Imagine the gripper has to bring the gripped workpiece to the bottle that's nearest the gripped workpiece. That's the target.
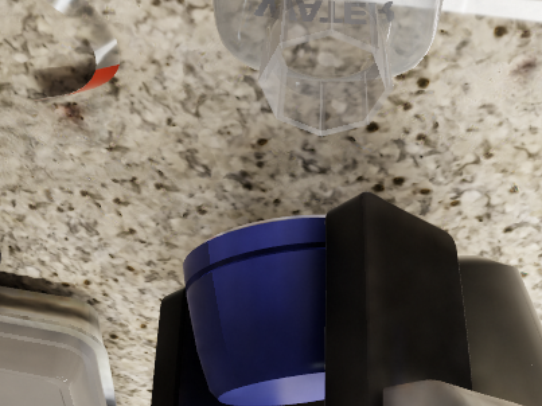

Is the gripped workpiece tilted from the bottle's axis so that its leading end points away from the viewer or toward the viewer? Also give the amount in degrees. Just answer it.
20° toward
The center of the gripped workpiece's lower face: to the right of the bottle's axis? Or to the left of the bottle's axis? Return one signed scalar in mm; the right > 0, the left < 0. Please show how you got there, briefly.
Leading end at [284, 253], bottle at [326, 85]
Gap along the axis ≈ 41.5 mm
Pushed straight on, it lands at [296, 87]
Its miss has a component of 29.2 px to the left
Scale that way ≈ 5.18 px/mm
Offset = 29.2 / 5.18 = 5.6 mm
Answer: -5.6
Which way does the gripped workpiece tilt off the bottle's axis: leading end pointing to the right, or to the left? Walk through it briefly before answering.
Leading end at [284, 253]
20 mm back along its center line: [303, 380]
If it were straight, that would be at [276, 363]
The difference has a component of 26.8 px to the right
At about 7.22 px/mm, that's 26.8 / 7.22 = 3.7 mm
Its tail end leans asin(3.7 / 20) = 11° that way, so its leading end points to the left
Answer: Left
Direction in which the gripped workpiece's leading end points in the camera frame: [-0.13, -0.81, 0.58]
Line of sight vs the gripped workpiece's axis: 70°
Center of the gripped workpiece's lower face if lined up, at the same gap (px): [322, 251]
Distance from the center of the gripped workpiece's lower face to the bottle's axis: 5.7 mm
